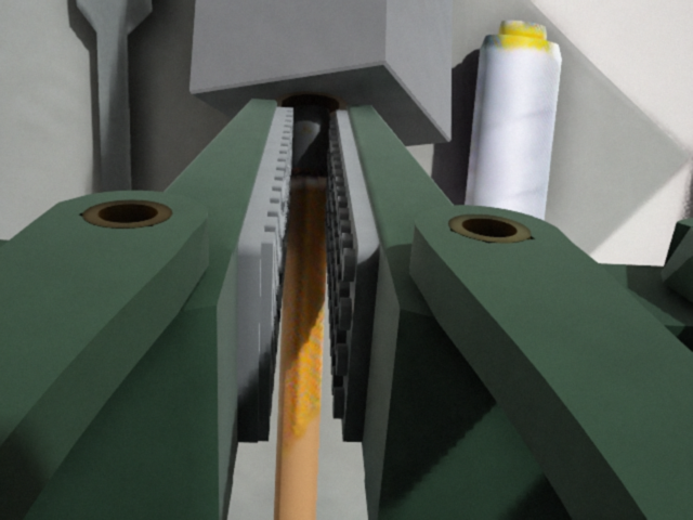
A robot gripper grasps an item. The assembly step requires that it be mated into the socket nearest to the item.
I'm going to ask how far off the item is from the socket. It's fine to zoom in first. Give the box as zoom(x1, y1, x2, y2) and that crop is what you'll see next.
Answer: zoom(210, 70, 410, 270)
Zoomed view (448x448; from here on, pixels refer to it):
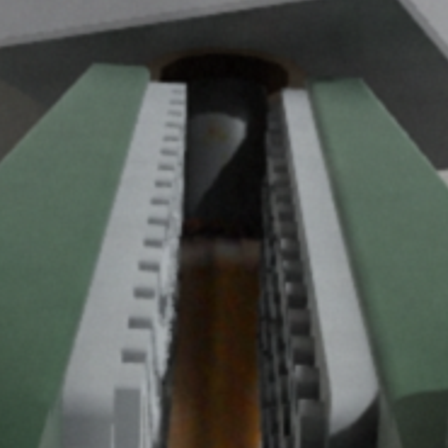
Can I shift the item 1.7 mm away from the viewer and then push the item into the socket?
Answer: Not yet. Tilt the item's rear end 10° toward the viewer, pivoting on its leading end. Then make that move, and guide it straight in.
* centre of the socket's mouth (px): (225, 77)
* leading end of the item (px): (226, 85)
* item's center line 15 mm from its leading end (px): (219, 264)
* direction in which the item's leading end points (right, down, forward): [0.04, -1.00, -0.02]
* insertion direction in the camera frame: [0.03, -0.99, 0.15]
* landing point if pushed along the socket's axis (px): (227, 70)
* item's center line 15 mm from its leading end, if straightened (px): (219, 259)
